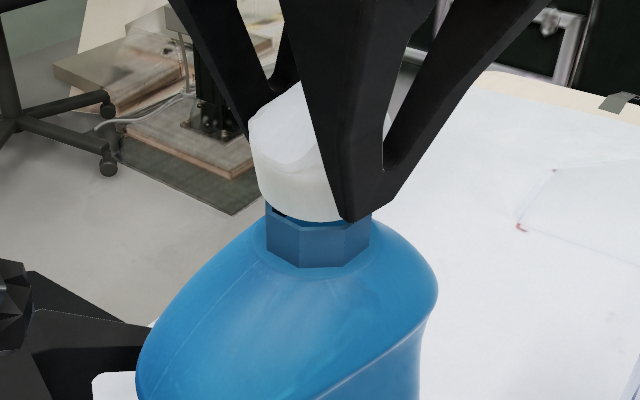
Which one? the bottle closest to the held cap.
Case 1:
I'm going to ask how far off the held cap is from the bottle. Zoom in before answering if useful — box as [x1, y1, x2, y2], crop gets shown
[210, 60, 430, 280]
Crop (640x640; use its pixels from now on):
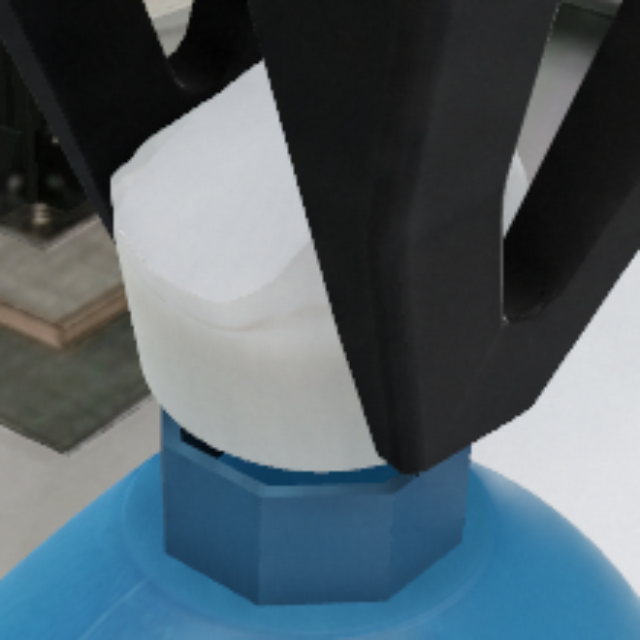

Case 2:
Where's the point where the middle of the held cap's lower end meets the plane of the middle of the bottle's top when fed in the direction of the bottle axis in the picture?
(327, 375)

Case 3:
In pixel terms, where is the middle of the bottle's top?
(312, 405)

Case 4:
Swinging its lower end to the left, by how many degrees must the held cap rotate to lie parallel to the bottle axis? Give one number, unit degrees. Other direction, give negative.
5

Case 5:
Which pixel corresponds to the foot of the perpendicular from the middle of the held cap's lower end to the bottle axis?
(314, 354)

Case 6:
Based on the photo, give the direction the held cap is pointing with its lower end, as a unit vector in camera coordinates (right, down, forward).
[0.06, 0.66, 0.75]

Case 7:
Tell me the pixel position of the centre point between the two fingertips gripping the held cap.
(313, 325)

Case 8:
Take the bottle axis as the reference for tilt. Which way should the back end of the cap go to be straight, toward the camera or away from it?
Away from the camera, by 15°.

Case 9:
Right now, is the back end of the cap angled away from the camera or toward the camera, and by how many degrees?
Toward the camera, 15 degrees

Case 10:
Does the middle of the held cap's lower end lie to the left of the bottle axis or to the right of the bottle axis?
right

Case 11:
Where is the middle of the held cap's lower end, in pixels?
(329, 325)

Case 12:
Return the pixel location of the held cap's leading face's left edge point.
(138, 328)

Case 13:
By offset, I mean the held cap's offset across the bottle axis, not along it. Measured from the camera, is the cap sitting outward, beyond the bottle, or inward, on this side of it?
Outward

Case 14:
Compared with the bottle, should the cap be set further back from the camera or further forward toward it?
Further forward

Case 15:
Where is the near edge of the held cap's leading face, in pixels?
(328, 474)

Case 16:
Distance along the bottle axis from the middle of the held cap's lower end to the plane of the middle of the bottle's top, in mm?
4.9 mm
